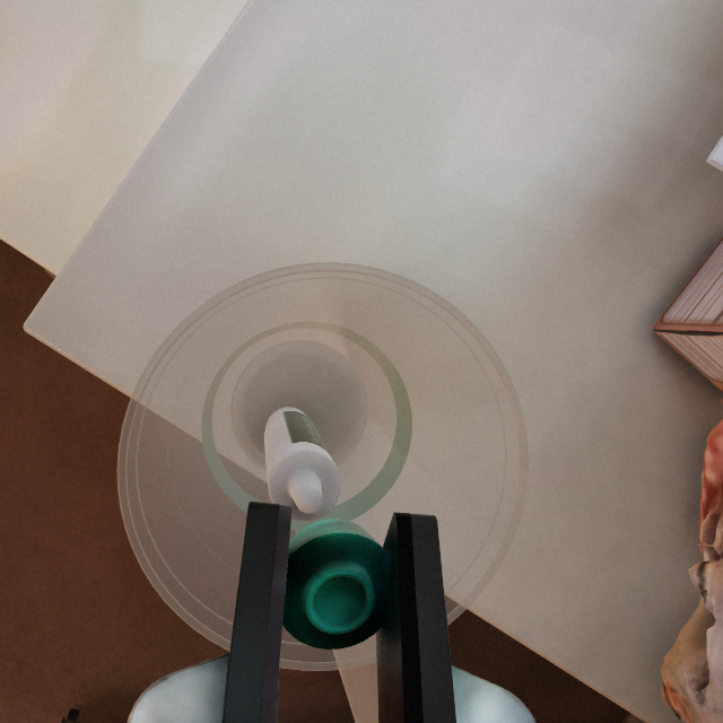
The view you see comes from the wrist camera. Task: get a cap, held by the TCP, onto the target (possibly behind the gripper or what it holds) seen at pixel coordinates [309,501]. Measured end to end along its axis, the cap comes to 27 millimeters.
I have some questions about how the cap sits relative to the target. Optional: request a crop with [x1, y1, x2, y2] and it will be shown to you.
[230, 470, 460, 700]
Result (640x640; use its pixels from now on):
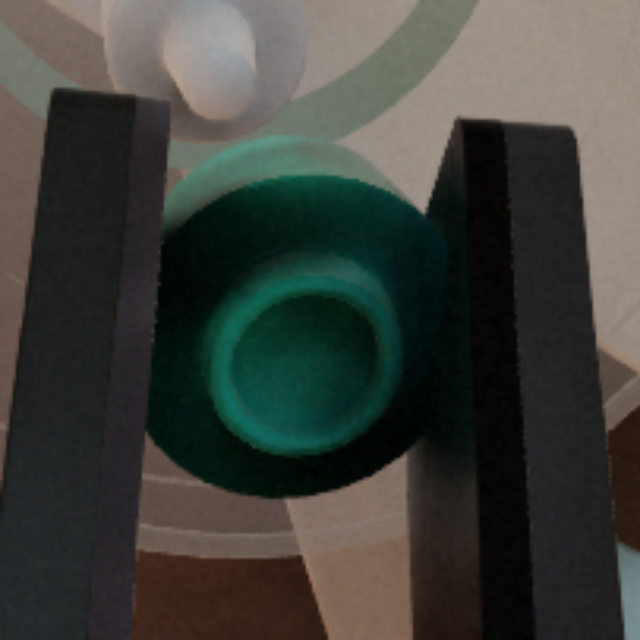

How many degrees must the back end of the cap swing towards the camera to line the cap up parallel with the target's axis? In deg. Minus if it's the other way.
-7

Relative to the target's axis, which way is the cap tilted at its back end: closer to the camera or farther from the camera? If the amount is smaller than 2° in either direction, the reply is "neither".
closer

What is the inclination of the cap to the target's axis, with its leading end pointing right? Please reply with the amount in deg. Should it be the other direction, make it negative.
0

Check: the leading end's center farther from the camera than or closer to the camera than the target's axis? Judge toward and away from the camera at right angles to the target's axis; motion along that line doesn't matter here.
farther

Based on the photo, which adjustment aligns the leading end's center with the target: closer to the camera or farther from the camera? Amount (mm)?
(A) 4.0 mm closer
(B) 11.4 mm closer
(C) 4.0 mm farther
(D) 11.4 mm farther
A
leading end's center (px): x=275, y=263
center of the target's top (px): x=221, y=88
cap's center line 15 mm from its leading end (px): x=291, y=315
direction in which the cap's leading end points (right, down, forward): [-0.11, 0.06, 0.99]
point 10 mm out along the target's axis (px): x=231, y=120
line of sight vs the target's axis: 15°
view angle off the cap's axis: 12°
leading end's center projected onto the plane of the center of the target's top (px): x=235, y=134
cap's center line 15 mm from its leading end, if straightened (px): x=301, y=345
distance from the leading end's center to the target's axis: 4.0 mm
